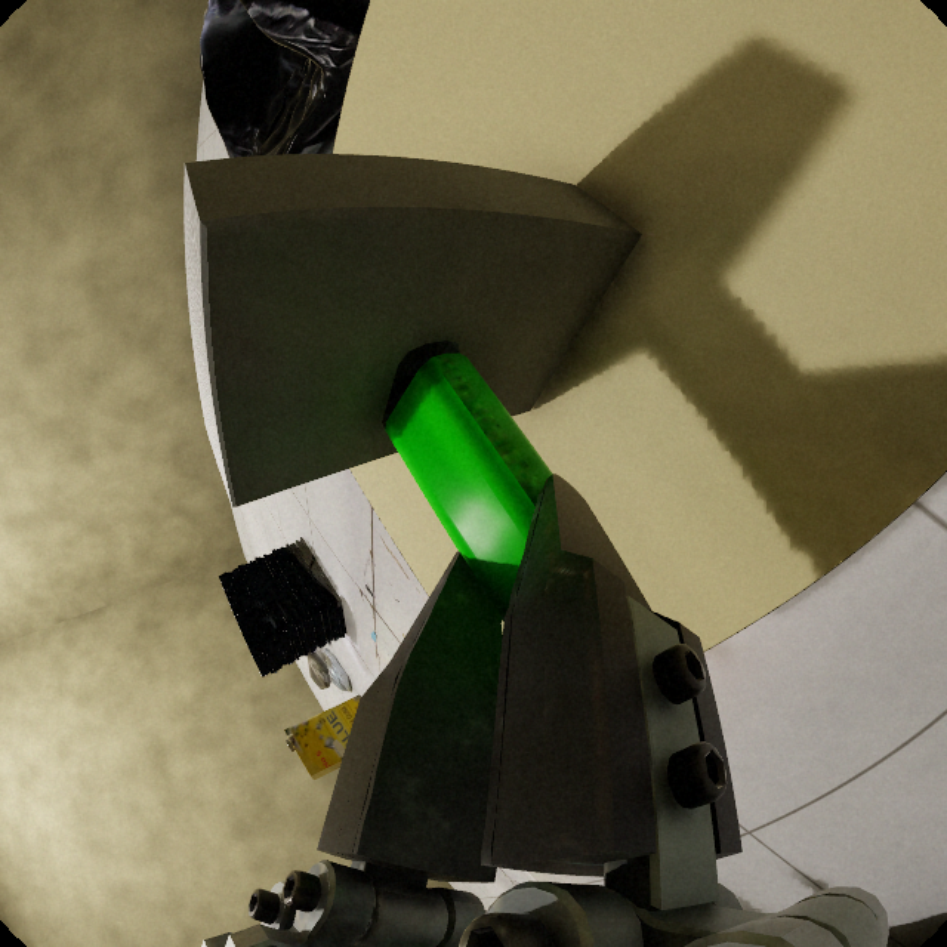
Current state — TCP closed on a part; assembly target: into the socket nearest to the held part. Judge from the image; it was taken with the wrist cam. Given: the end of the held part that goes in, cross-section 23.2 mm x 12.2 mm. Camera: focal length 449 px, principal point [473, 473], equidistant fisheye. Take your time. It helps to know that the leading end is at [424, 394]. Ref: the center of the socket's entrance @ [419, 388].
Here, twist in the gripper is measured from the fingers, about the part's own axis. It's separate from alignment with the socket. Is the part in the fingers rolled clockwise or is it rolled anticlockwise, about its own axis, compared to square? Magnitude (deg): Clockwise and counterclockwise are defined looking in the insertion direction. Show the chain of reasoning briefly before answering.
Across its leading end, its midline runs from [400, 430] to [452, 353]
Square in the fingers, that would run from [393, 431] to [460, 353]
So it's rolled about 11° anticlockwise
Final answer: 11 degrees anticlockwise
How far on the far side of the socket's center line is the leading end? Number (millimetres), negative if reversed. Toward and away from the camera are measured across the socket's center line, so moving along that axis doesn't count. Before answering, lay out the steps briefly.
Leading end at [424, 394], socket at [419, 388]
Gap along the axis ≈ 3.3 mm
Pushed straight in, it lands at [416, 383]
Its miss has a component of 5.6 px nearer to the camera
Scale that way ≈ 2.57 px/mm
Offset = 5.6 / 2.57 = 2.2 mm
Final answer: -2.2
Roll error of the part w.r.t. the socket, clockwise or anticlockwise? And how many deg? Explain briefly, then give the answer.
Across its leading end, its midline runs from [400, 430] to [452, 353]
Matched to the socket, that would run from [410, 428] to [442, 354]
So it's rolled about 13° clockwise
Final answer: 13 degrees clockwise
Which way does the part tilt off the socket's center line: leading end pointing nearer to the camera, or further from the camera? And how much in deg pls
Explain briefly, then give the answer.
If it were straight, the part would be seen about 59° from end-on
It's seen about 62° from end-on
Its back end leans 62 - 59 = 3° further from the camera, so its leading end points nearer to the camera
Final answer: 3 degrees nearer
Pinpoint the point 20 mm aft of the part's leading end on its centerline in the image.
[477, 473]
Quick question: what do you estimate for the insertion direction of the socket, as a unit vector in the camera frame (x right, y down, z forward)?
[-0.54, -0.78, 0.33]
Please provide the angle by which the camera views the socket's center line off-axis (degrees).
58
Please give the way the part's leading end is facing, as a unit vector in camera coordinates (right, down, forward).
[-0.54, -0.80, 0.28]
